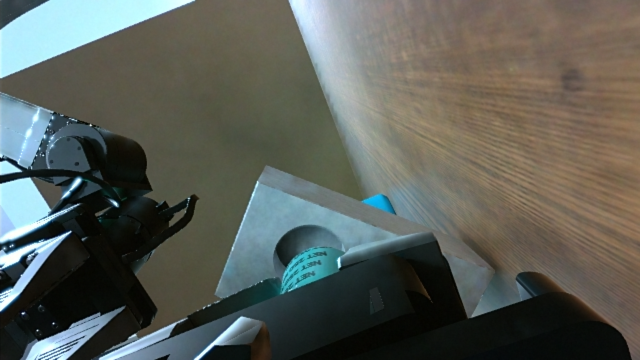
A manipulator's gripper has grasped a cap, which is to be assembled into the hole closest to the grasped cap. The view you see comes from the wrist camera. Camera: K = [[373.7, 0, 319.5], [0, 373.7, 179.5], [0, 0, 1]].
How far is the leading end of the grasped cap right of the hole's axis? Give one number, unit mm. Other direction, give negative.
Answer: 5
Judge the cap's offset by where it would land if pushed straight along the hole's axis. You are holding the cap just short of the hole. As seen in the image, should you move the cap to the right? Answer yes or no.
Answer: No
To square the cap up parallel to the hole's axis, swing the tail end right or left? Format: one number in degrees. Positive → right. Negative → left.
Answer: 4
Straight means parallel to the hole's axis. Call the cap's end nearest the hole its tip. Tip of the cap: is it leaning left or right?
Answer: Right.
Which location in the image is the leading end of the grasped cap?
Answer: (323, 283)
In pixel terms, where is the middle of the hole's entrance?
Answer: (309, 259)
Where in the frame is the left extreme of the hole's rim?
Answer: (273, 262)
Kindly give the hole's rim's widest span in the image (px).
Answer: 73
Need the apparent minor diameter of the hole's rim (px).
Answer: 67
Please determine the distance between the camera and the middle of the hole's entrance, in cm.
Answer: 17.8 cm
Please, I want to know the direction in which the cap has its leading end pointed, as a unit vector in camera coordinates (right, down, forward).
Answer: [0.02, -0.21, 0.98]
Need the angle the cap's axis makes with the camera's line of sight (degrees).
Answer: 27
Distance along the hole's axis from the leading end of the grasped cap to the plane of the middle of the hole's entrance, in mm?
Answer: 22 mm
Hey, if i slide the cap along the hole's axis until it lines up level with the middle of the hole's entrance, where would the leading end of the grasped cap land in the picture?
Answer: (321, 260)
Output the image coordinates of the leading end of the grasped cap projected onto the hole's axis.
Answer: (310, 281)
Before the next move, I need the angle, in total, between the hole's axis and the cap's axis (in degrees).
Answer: 4
